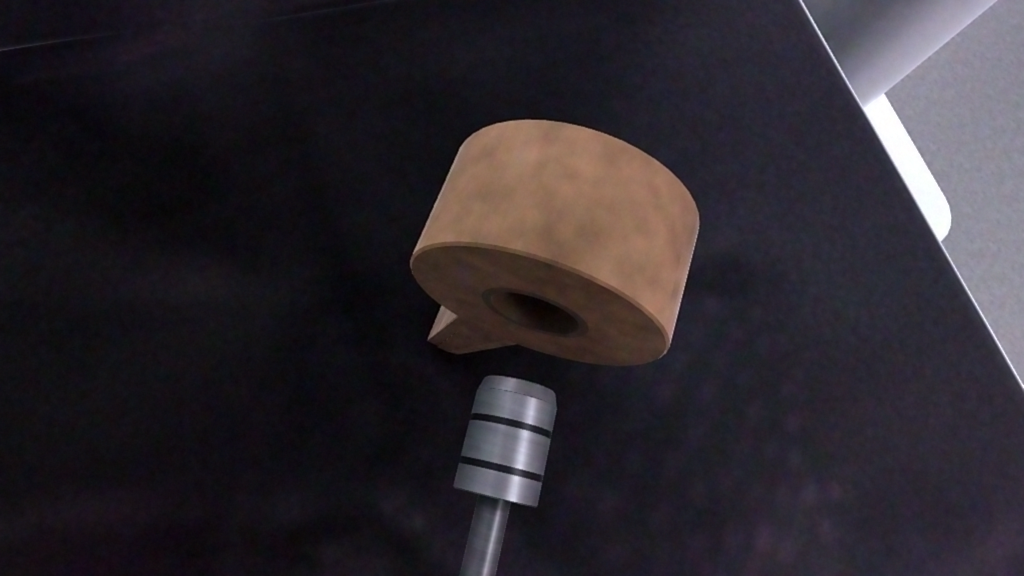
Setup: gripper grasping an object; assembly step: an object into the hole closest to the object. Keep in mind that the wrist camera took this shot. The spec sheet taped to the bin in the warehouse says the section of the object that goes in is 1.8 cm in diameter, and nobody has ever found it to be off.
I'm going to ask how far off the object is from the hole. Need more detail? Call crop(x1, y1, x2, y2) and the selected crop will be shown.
crop(310, 116, 770, 576)
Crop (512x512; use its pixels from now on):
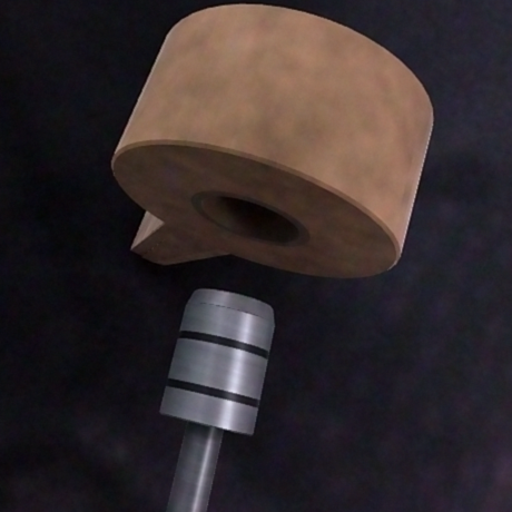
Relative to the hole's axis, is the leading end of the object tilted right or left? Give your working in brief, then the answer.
Leading end at [233, 300]
30 mm back along its center line: [198, 458]
If it were straight, that would be at [181, 453]
The difference has a component of 17.4 px right
At about 5.45 px/mm, that's 17.4 / 5.45 = 3.2 mm
Its back end leans asin(3.2 / 30) = 6° that way, so its leading end points left
So: left
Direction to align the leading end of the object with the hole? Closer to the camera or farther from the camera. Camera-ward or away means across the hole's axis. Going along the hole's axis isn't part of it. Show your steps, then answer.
Leading end at [233, 300], hole at [249, 220]
Gap along the axis ≈ 15.3 mm
Pushed straight in, it lands at [256, 231]
Its miss has a component of 7.8 px farther from the camera
Scale that way ≈ 1.52 px/mm
Offset = 7.8 / 1.52 = 5.1 mm
So: closer
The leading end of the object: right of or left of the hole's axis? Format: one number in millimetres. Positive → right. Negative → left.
2.1
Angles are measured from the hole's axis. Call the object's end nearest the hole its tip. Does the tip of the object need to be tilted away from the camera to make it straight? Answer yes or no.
yes
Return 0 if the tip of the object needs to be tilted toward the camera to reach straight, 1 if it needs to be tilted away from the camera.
1
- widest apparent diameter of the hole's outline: 104 px
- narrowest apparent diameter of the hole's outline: 33 px
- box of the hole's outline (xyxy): [201, 196, 299, 242]
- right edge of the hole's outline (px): [299, 237]
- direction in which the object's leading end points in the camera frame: [0.22, -0.92, 0.32]
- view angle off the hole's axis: 72°
